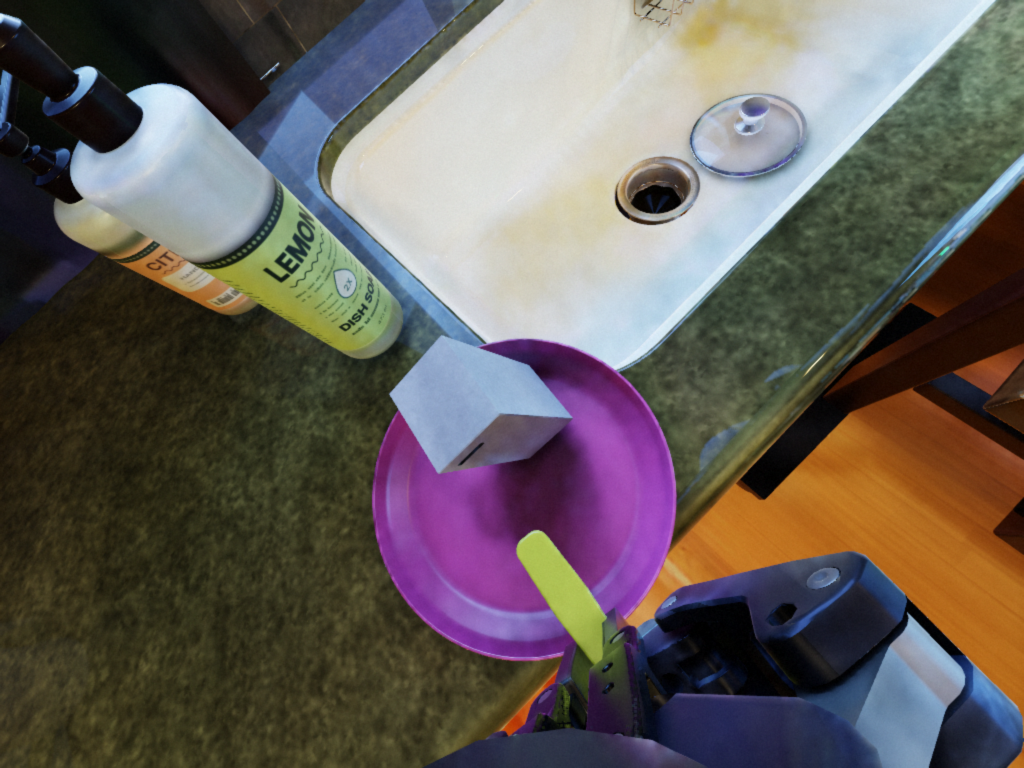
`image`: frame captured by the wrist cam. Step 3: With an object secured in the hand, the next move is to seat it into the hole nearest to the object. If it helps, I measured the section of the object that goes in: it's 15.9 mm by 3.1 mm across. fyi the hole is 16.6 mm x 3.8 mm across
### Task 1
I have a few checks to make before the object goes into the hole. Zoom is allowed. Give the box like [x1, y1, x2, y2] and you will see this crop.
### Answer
[360, 380, 660, 680]
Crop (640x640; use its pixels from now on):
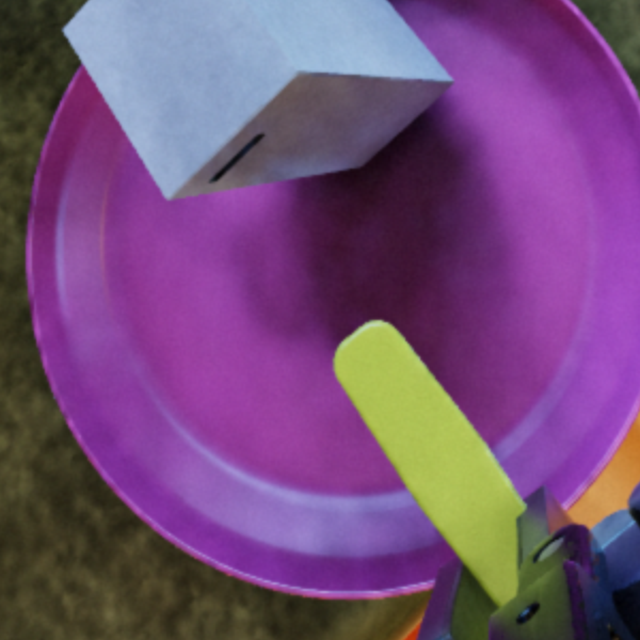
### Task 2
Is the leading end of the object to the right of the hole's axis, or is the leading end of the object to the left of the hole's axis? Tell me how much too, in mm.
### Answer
0 mm
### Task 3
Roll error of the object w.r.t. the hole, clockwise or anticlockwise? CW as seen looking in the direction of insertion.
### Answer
clockwise
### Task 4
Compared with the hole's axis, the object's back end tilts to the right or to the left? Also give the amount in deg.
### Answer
right, 1 degree
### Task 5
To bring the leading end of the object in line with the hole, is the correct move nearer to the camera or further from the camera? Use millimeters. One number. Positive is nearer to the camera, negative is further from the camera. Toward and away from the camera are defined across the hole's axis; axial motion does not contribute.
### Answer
-2
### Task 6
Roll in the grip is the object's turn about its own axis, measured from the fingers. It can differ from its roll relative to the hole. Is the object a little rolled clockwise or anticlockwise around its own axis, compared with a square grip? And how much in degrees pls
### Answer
clockwise, 4 degrees
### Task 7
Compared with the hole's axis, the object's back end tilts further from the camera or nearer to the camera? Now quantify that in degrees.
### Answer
further, 4 degrees
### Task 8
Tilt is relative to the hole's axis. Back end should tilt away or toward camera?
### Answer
toward
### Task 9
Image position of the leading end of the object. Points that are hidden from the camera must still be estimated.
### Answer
(352, 333)
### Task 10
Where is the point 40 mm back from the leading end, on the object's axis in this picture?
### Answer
(490, 531)
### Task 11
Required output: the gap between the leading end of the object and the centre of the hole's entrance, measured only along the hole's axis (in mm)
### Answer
42 mm
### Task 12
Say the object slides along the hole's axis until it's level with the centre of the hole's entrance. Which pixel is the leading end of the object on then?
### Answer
(234, 156)
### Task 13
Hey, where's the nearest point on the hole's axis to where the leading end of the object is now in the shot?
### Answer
(353, 333)
